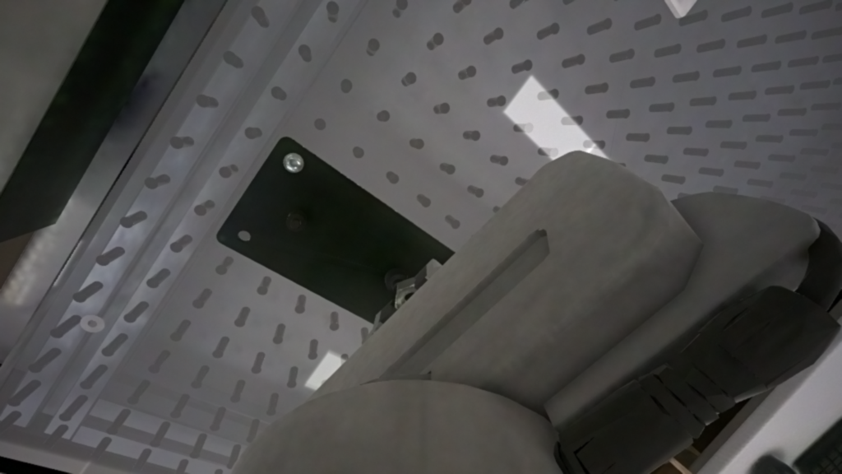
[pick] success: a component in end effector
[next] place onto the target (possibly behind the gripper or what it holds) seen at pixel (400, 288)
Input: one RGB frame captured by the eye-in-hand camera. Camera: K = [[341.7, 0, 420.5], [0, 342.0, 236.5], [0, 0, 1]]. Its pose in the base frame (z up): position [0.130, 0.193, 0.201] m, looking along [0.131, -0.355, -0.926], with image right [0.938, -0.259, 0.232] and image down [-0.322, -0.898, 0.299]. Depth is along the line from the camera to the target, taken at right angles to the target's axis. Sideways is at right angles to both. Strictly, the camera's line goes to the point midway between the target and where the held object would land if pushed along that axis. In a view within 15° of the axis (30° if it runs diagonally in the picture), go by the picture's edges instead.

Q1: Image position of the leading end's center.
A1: (412, 293)
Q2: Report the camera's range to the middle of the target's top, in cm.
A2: 20.8 cm
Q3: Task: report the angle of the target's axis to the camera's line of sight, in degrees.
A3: 28
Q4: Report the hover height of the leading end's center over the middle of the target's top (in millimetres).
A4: 9.8
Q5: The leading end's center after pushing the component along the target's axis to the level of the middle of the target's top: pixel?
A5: (409, 285)
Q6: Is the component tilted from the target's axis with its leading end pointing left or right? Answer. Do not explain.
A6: Right
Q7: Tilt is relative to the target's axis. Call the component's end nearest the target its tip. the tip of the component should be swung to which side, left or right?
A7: left
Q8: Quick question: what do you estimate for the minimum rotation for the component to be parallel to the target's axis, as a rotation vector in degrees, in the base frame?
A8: [3, 12, 0]
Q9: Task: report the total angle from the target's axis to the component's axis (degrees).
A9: 12
